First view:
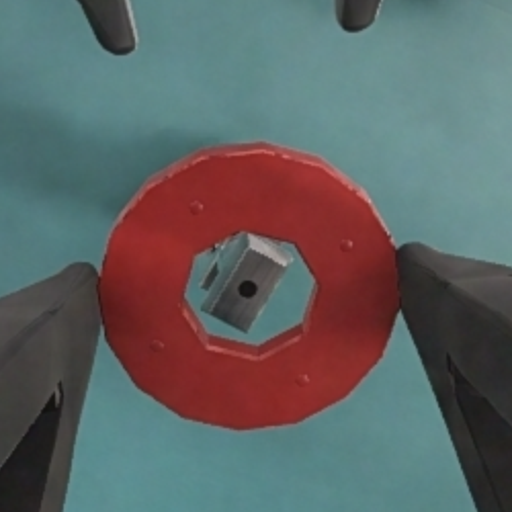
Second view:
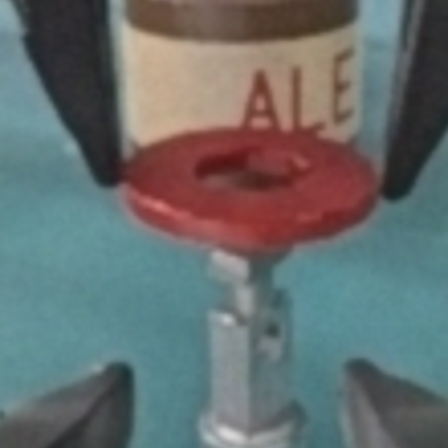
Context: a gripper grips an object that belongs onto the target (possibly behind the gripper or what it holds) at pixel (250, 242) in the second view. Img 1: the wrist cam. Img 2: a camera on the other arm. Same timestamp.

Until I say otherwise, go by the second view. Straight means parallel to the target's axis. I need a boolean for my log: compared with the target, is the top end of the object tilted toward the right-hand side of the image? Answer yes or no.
yes
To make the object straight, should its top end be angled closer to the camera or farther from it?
It should be angled closer to the camera.
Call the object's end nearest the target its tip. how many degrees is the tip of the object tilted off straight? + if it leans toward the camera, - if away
+2°
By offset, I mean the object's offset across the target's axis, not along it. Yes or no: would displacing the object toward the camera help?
No
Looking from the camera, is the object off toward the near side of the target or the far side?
Near side
